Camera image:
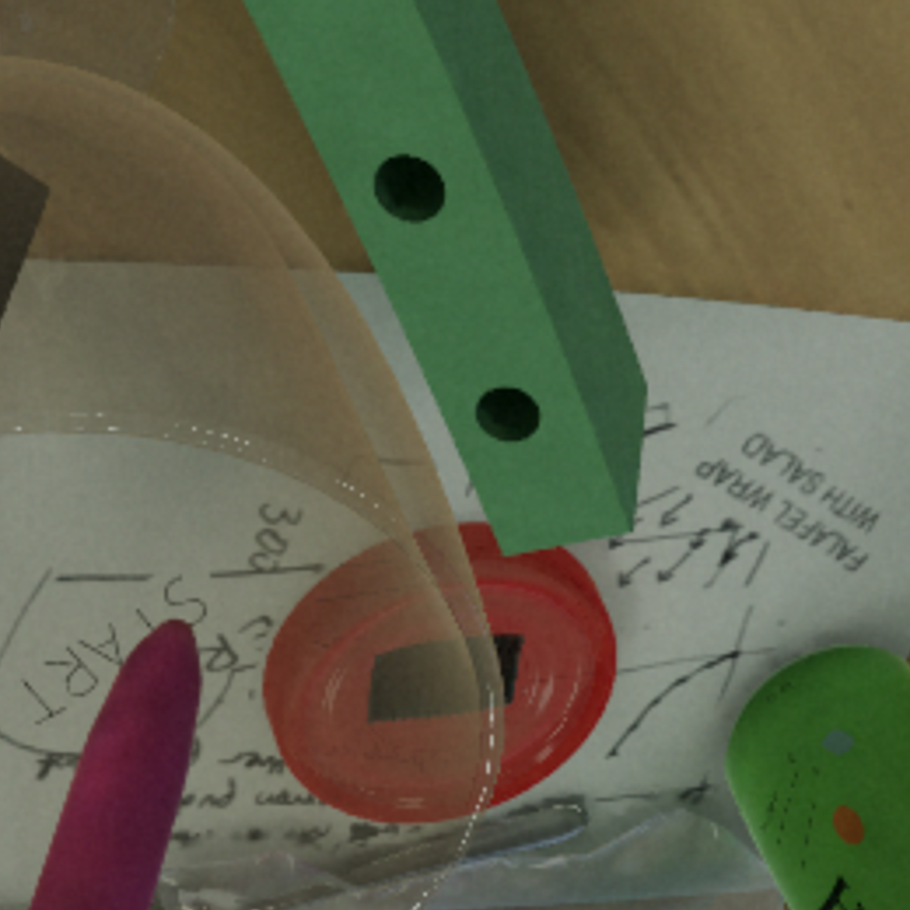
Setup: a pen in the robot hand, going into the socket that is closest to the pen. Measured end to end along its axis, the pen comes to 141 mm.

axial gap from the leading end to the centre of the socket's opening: 112.0 mm
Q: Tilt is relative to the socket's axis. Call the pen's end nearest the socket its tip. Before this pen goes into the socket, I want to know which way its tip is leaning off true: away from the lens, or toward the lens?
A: Toward the lens
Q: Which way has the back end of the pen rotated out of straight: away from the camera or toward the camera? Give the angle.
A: Away from the camera, 2°
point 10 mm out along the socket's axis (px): (398, 218)
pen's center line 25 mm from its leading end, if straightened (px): (97, 813)
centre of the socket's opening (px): (409, 189)
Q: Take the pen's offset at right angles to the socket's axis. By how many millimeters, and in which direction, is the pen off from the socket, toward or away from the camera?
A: 6.6 mm toward the camera
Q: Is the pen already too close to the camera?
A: Yes
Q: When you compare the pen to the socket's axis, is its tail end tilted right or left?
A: right
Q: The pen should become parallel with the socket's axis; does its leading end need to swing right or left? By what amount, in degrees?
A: right, 5°
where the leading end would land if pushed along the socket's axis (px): (386, 139)
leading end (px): (179, 623)
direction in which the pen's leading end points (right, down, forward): [0.25, -0.73, 0.64]
